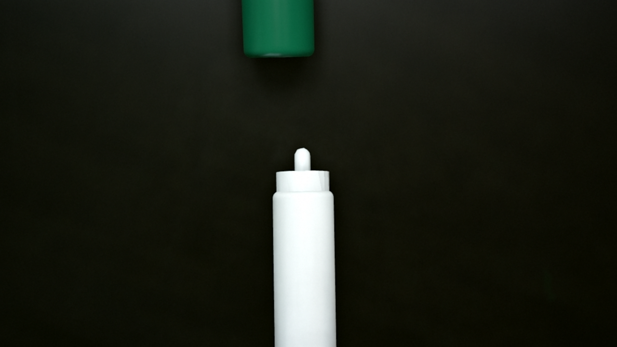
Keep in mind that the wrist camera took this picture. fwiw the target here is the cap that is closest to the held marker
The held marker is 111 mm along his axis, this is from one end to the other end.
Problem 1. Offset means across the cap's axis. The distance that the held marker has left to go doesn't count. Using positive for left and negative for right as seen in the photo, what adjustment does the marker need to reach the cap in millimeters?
+6 mm

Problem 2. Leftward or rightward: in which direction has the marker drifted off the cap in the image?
Rightward

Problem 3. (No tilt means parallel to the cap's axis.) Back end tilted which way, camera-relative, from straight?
Toward the camera.

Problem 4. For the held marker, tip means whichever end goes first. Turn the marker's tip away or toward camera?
toward
